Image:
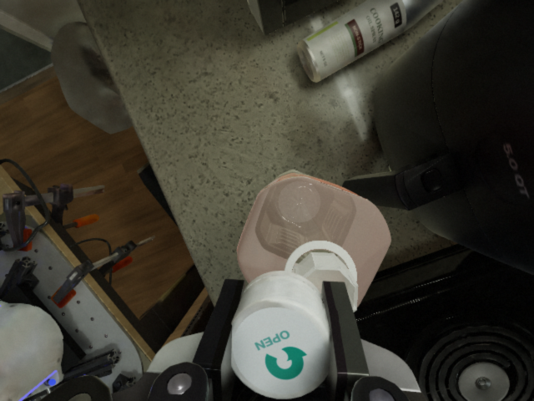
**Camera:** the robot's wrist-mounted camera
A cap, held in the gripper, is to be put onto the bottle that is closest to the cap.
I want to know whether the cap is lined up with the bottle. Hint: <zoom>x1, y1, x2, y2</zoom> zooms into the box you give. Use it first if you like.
<zoom>180, 161, 420, 401</zoom>
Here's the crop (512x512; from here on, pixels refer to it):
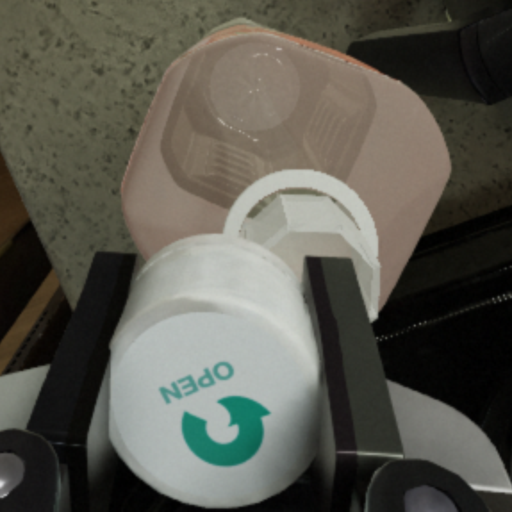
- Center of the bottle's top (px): x=312, y=287
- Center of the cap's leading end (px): x=217, y=323
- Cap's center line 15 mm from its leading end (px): x=215, y=376
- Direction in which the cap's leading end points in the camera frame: [0.07, -0.10, 0.99]
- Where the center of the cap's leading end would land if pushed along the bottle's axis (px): x=219, y=297
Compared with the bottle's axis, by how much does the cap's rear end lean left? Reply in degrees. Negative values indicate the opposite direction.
-1
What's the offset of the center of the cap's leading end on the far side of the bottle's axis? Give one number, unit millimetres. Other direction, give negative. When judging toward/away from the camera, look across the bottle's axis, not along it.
0.6
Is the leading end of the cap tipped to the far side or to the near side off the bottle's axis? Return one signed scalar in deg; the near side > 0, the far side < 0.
-1
